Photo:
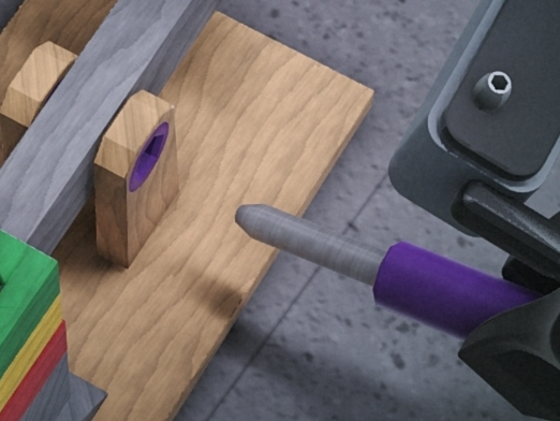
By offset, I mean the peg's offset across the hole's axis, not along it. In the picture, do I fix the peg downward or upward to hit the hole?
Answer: Fix it upward in the picture.

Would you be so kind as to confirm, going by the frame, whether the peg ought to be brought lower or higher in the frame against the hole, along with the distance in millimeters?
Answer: Higher, 2 mm

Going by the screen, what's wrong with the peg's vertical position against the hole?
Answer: It's low

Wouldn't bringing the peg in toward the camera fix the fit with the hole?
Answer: Yes

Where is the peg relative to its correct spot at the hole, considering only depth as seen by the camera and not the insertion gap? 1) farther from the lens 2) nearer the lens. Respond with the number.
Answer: 1

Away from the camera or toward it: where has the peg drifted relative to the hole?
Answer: Away from it

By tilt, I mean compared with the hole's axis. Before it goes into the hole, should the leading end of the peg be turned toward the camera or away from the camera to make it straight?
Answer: toward

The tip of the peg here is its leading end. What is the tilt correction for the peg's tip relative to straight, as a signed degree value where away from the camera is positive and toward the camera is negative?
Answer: -9°

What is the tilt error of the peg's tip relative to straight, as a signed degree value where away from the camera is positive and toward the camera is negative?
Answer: +9°

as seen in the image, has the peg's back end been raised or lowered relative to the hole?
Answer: it's been raised.
